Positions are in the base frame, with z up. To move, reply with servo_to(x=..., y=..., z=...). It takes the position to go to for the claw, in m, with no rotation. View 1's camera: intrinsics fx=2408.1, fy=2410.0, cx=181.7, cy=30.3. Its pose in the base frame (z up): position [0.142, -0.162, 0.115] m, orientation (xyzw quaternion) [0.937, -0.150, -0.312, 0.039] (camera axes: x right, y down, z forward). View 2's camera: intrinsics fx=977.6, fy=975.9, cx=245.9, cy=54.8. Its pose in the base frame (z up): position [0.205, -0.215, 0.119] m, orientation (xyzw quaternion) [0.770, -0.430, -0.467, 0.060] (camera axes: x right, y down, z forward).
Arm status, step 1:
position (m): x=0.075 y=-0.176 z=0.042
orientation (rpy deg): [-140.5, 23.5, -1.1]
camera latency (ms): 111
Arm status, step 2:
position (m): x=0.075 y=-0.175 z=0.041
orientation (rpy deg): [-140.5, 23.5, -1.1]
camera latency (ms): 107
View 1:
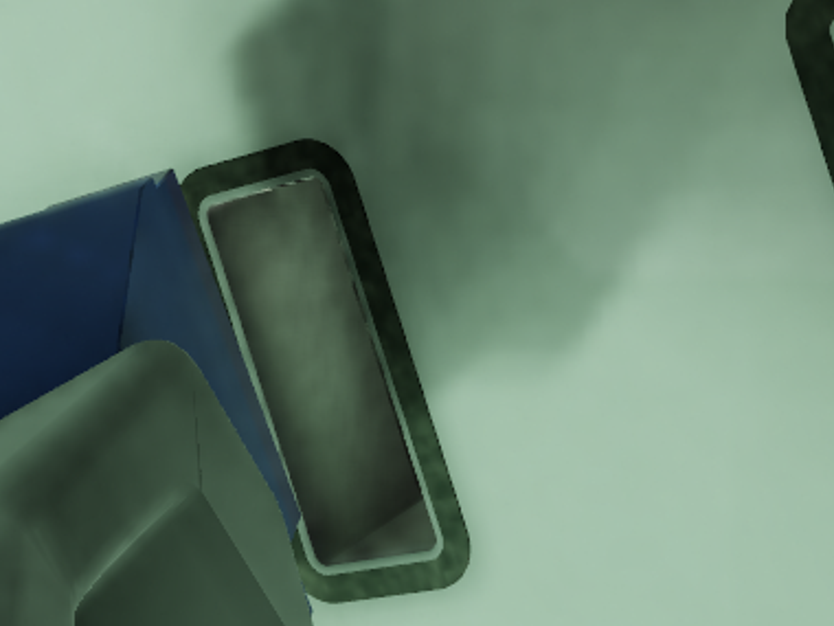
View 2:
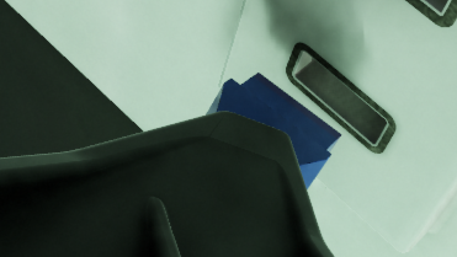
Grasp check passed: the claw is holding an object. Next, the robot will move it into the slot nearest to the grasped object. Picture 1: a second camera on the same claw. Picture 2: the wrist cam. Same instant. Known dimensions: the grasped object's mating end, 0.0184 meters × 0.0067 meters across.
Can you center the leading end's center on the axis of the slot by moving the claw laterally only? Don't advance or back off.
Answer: servo_to(x=0.077, y=-0.178, z=0.041)
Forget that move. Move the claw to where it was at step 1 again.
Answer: servo_to(x=0.075, y=-0.176, z=0.042)
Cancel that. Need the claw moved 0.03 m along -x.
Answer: servo_to(x=0.045, y=-0.175, z=0.041)
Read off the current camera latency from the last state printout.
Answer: 107 ms
